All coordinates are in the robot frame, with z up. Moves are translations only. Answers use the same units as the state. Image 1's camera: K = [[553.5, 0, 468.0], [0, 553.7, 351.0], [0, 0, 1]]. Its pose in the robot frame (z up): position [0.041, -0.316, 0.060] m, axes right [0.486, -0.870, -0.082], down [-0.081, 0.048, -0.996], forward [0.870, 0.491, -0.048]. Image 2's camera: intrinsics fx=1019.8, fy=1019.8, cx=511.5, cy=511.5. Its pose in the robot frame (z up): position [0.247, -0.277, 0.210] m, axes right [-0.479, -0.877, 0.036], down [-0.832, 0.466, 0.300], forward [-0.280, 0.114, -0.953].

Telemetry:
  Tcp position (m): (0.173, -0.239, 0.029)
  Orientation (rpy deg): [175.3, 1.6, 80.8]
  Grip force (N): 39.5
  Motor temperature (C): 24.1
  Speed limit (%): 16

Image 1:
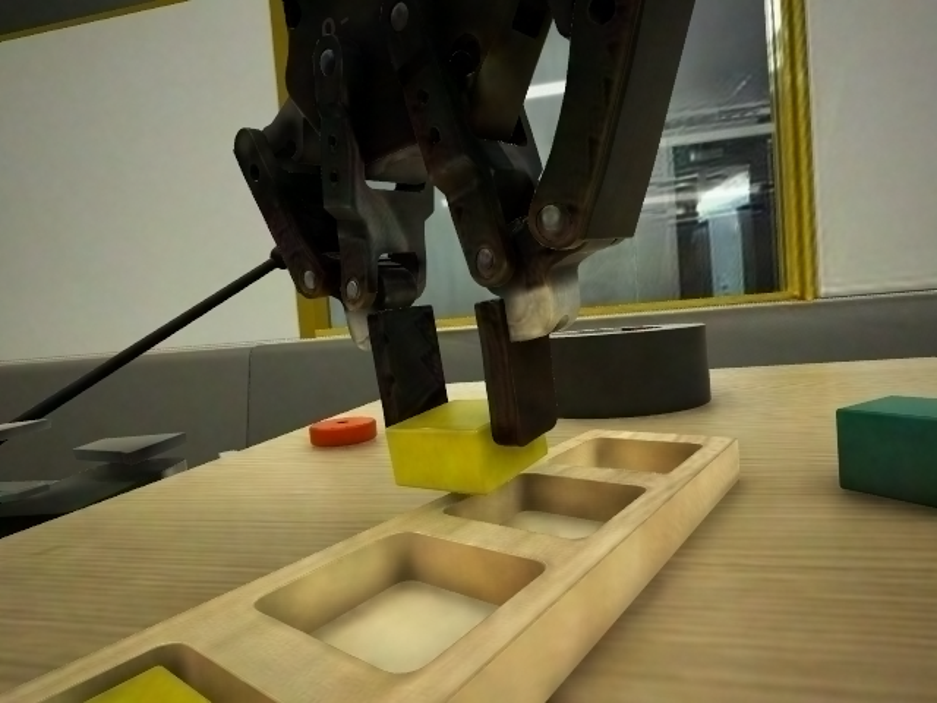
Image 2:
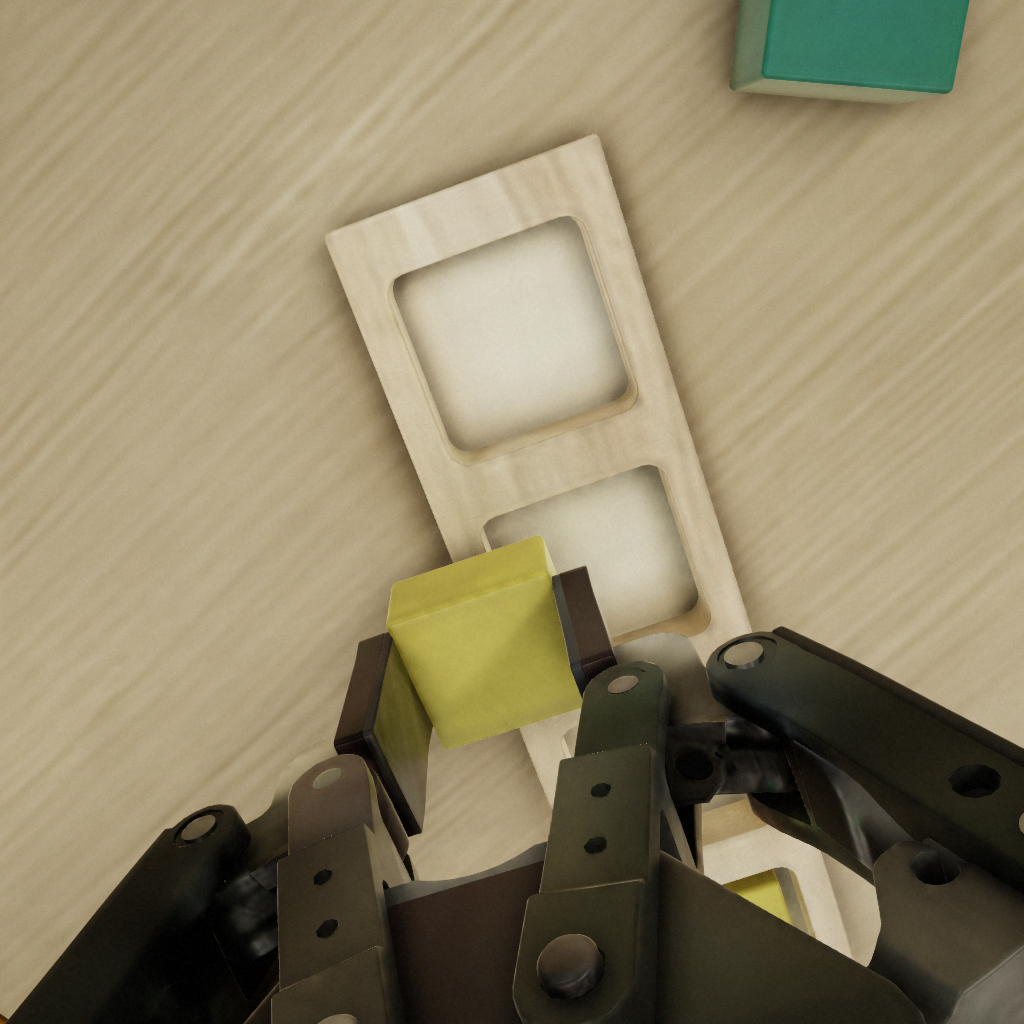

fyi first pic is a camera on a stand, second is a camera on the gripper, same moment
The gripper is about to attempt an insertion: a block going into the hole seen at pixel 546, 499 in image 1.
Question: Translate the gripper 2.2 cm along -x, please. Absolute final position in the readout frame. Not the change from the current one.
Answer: (0.151, -0.239, 0.029)
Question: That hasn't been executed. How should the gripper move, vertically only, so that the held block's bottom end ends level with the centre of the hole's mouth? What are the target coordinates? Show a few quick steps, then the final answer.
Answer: Now at (0.173, -0.239, 0.029)
Move by (0.000, 0.000, -0.005)
x: 0.173 + 0.000 = 0.173
y: -0.239 + 0.000 = -0.239
z: 0.029 - 0.005 = 0.024
Answer: (0.173, -0.239, 0.024)
